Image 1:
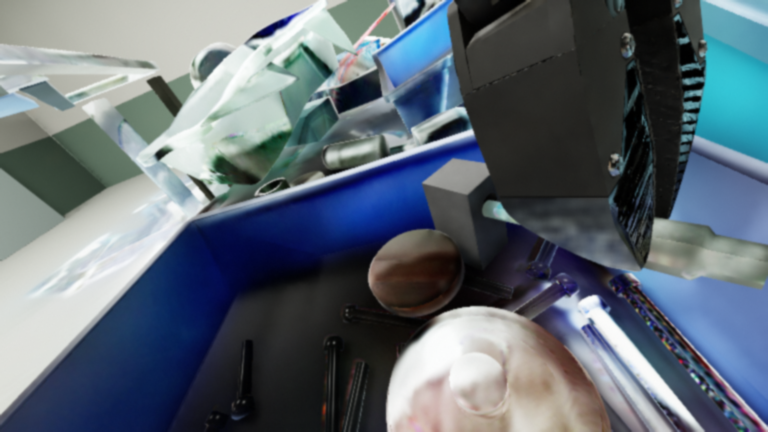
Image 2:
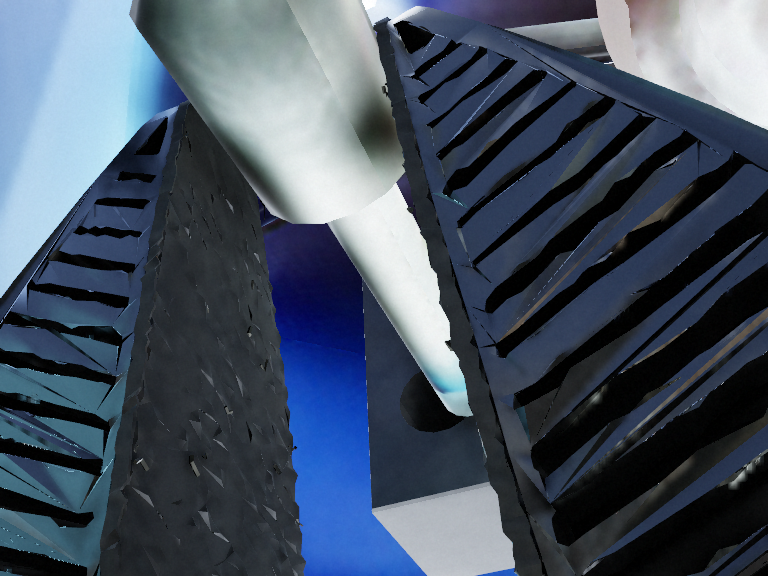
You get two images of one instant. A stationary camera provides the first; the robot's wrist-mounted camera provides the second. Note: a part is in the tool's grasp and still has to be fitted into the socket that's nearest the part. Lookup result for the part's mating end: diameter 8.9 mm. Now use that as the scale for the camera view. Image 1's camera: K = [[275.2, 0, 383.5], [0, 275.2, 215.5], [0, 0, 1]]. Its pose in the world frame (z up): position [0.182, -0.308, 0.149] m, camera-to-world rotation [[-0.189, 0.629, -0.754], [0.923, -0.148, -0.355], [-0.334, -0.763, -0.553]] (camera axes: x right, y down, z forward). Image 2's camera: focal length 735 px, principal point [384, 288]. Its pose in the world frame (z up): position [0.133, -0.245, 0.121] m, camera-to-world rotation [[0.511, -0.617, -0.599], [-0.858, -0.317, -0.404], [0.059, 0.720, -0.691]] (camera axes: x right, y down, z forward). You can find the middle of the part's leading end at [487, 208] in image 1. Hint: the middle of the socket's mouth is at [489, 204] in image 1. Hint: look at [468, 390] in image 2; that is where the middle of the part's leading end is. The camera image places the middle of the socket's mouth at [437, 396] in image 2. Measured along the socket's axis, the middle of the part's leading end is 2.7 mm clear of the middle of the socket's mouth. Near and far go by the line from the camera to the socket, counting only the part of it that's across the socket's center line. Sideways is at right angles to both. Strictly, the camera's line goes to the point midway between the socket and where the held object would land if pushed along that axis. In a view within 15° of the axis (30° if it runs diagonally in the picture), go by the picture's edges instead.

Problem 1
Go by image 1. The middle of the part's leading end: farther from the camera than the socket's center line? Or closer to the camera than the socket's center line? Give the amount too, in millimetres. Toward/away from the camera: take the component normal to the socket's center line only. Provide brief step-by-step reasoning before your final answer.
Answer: Image 1: leading end at [487, 208], socket at [489, 204]
Image 2: leading end at [468, 390], socket at [437, 396]
Let g be the gap along the axis, d the offset away from image 1's camera, and s the offset downward in image 1
s ≈ 2.3 mm
In image 1 it looks -0.5 mm out along the axis: 0.87 g + 0.49 d = -0.5
In image 2 it looks 4.7 mm across the axis (right is positive): -0.45 d + 0.89 s = 4.7
Solving: g = 2.7 mm, d = -5.9 mm
Answer: closer, 5.9 mm

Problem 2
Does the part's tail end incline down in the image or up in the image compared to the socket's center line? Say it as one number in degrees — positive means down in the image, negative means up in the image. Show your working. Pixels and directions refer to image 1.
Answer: Leading end at [487, 208]
50 mm back along its center line: [602, 232]
If it were straight, that would be at [601, 240]
The difference has a component of 7.7 px up in the image
At about 2.63 px/mm, that's 7.7 / 2.63 = 2.9 mm
Its tail end leans asin(2.9 / 50) = 3° that way, so its leading end points down in the image
Answer: -3

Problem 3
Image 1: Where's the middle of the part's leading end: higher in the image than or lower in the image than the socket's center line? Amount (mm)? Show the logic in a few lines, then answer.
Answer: Leading end at [487, 208], socket at [489, 204]
Gap along the axis ≈ 2.7 mm
Pushed straight in, it lands at [483, 207]
Its miss has a component of 4.4 px down in the image
Scale that way ≈ 1.87 px/mm
Offset = 4.4 / 1.87 = 2.4 mm
Answer: lower, 2.4 mm

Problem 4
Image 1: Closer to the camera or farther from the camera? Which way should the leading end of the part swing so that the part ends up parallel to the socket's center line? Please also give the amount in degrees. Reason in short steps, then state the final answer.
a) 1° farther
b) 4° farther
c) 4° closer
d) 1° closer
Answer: Leading end at [487, 208]
50 mm back along its center line: [602, 232]
If it were straight, that would be at [601, 240]
The difference has a component of 1.9 px closer to the camera
At about 0.62 px/mm, that's 1.9 / 0.62 = 3.1 mm
Its tail end leans asin(3.1 / 50) = 4° that way, so its leading end points farther from the camera
Answer: c

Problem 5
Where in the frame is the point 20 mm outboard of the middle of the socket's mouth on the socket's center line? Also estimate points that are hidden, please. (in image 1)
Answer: [526, 214]

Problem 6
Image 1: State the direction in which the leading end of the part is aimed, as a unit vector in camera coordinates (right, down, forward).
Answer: [-0.58, -0.21, 0.79]

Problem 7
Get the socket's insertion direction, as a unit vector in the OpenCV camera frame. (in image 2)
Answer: [0.36, 0.63, 0.69]

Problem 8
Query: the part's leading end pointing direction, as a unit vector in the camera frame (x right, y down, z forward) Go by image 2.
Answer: [0.35, 0.57, 0.74]

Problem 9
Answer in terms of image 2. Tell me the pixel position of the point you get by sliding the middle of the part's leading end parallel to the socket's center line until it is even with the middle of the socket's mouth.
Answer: [473, 399]

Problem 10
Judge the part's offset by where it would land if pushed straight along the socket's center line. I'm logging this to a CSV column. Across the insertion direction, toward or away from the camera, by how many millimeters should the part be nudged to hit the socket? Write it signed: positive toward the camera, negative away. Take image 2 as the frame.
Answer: -3.9

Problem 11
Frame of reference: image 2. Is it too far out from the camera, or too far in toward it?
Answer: Too far in toward the camera, 3.9 mm.
